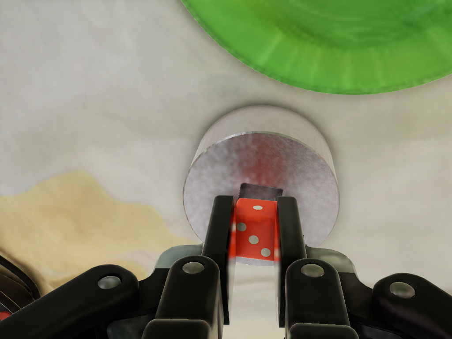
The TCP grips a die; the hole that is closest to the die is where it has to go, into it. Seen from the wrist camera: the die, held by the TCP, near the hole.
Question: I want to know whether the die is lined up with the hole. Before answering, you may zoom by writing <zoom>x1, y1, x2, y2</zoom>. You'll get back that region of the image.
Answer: <zoom>200, 150, 310, 260</zoom>
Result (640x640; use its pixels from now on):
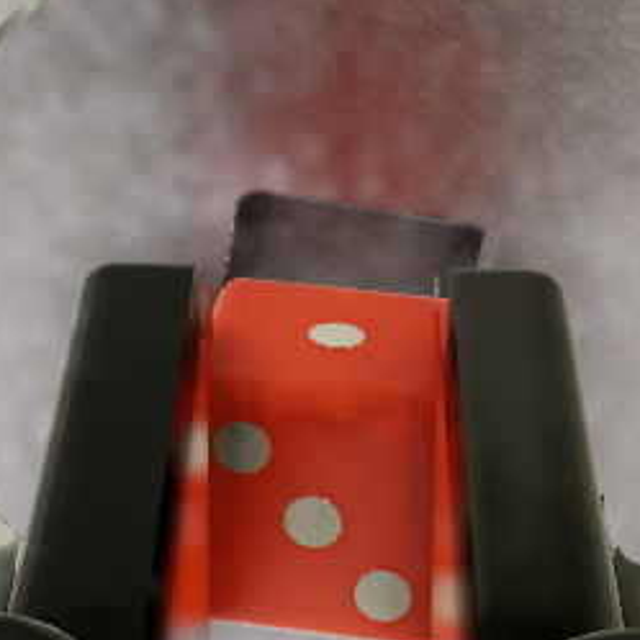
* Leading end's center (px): (345, 397)
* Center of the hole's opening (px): (347, 318)
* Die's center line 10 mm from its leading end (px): (325, 475)
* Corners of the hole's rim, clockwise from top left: (237, 185), (500, 228), (453, 446), (202, 404)
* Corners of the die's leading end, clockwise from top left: (224, 268), (482, 294), (464, 524), (215, 495)
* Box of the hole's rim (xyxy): [202, 185, 500, 446]
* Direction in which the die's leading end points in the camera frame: [0.18, -0.34, 0.92]
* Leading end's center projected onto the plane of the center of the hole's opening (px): (352, 320)
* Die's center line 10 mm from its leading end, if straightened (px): (337, 493)

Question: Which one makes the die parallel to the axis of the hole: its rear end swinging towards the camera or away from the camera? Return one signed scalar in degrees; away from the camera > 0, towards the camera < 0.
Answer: 6

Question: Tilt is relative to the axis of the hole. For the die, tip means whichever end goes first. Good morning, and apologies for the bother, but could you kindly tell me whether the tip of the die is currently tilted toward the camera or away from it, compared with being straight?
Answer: Away

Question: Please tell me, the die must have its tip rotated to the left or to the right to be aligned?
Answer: To the left.

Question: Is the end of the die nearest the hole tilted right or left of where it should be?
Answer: right

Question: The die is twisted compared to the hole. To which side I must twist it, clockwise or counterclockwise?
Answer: Clockwise

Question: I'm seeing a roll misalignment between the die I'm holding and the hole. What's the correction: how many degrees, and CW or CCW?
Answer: 7° CW

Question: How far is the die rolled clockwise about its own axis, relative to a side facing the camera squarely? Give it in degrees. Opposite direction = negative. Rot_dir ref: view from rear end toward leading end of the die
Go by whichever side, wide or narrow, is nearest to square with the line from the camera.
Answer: -10

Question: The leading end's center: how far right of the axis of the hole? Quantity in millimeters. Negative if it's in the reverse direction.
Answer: 0.3

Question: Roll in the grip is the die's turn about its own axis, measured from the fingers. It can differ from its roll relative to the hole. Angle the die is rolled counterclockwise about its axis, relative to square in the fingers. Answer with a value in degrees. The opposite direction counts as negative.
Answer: -2
